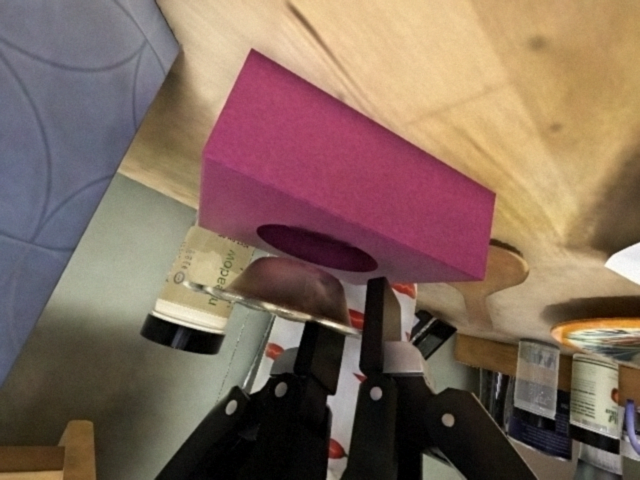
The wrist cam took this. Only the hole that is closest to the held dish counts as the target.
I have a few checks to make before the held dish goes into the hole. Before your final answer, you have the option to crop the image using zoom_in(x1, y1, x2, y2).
zoom_in(210, 170, 440, 400)
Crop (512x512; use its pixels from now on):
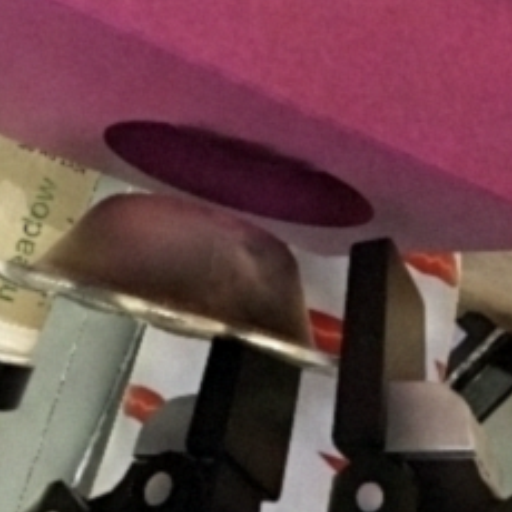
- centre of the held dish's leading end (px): [201, 220]
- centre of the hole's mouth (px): [236, 180]
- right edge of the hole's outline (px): [368, 222]
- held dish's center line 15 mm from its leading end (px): [180, 286]
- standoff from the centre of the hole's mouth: 10.2 mm
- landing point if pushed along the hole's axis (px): [215, 177]
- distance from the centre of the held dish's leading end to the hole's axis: 5.4 mm
